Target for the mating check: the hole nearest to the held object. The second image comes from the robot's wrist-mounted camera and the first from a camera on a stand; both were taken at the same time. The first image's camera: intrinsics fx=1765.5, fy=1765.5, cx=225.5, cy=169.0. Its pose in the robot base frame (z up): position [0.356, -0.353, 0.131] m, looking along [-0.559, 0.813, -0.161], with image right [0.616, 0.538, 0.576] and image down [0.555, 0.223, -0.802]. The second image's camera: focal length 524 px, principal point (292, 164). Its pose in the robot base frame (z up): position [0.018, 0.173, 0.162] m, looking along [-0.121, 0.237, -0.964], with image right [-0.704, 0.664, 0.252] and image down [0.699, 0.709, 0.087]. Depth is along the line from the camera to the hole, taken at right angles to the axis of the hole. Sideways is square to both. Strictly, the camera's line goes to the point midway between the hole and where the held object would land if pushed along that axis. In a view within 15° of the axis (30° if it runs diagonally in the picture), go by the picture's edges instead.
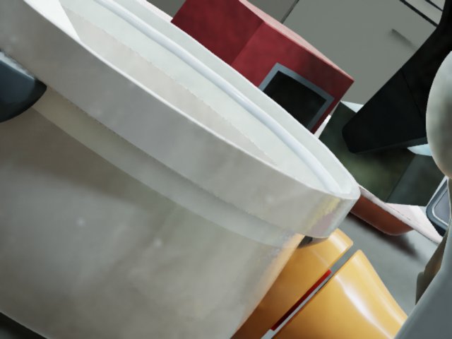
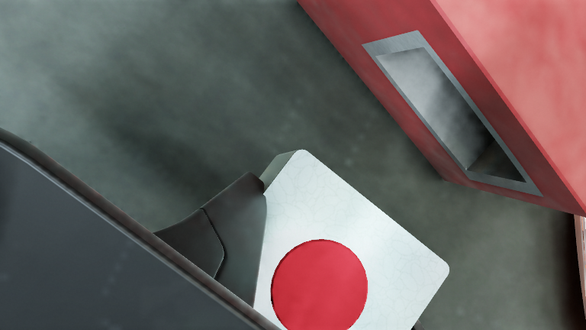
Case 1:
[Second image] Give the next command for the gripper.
Tilt the held object's tail end 8 deg left, pivoting on its leading end. Roll it 9 deg clockwise, as seen from its tail end. Shift the held object 11.1 mm away from the camera. Then push it straight in.
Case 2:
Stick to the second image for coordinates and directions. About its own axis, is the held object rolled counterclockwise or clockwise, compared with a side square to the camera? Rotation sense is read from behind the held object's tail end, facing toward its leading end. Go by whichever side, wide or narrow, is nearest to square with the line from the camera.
Clockwise
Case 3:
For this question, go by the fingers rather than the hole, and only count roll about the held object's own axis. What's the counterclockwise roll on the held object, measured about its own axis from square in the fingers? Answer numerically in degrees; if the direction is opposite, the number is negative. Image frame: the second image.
9
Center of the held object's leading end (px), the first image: (347, 128)
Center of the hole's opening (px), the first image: (285, 108)
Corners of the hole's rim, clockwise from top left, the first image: (278, 69), (327, 99), (291, 146), (241, 119)
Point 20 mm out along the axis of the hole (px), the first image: (318, 136)
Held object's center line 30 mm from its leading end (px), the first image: (406, 170)
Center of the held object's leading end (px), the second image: (360, 205)
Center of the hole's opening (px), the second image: (447, 116)
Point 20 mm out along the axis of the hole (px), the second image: (389, 176)
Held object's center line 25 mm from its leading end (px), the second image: (287, 304)
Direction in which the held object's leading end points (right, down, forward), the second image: [0.60, -0.79, 0.14]
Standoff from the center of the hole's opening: 31.3 mm
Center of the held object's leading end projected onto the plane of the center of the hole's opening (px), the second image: (461, 101)
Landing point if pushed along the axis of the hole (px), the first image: (294, 85)
